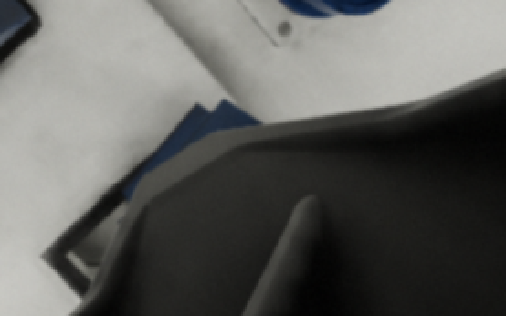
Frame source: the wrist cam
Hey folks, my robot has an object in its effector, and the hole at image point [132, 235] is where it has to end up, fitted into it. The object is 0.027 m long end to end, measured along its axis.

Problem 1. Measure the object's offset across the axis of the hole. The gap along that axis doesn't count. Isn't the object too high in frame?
Yes
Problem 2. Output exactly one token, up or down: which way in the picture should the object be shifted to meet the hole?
down
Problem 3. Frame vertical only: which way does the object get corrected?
Toward the bottom
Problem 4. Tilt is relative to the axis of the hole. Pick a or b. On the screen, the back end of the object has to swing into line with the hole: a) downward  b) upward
b
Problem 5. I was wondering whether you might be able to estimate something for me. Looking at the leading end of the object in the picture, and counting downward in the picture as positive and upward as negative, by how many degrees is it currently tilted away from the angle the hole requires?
-6°
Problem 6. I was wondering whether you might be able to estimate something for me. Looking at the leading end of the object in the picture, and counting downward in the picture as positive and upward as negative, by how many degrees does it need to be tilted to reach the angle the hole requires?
+6°
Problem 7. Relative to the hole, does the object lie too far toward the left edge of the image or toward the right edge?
It lies too far toward the right edge.
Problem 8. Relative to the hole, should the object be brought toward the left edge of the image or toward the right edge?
It should be brought toward the left edge.
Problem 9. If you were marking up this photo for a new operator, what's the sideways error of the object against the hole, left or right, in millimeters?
Right, 6.3 mm
